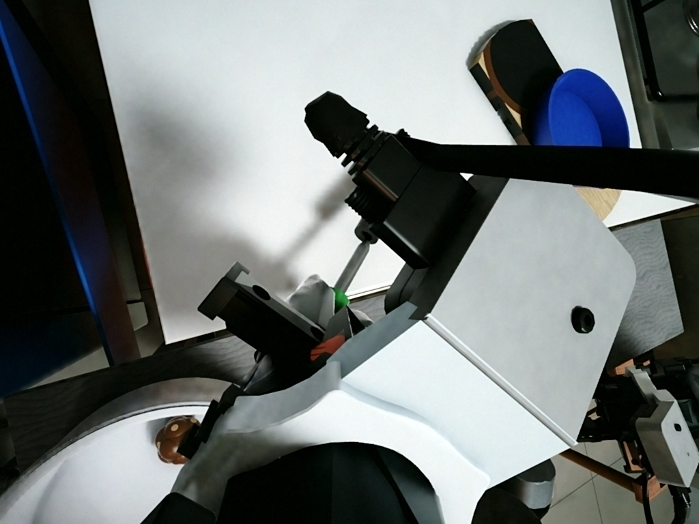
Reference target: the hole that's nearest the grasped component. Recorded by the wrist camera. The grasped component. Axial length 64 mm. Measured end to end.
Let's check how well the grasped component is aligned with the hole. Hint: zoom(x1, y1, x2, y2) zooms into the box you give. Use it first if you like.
zoom(330, 200, 430, 300)
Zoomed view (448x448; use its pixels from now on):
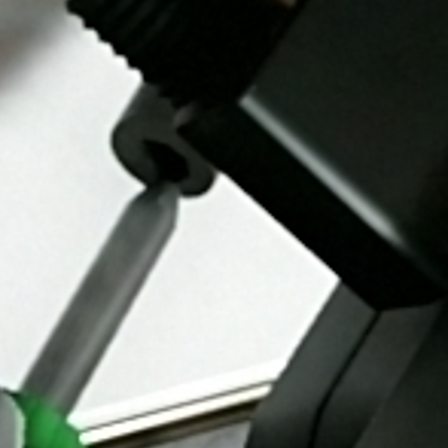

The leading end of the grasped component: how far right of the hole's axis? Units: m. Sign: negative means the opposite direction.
0.0025

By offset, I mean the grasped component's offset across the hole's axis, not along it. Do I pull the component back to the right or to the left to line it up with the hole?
left

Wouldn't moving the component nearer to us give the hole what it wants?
Yes

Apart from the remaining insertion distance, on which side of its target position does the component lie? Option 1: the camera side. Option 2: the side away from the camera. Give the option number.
2
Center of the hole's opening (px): (160, 161)
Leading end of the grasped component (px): (167, 186)
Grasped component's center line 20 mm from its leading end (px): (100, 304)
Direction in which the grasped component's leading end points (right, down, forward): [0.45, -0.77, 0.45]
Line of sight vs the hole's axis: 58 degrees
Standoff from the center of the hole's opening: 0.0018 m
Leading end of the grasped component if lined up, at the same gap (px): (154, 171)
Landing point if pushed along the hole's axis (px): (173, 176)
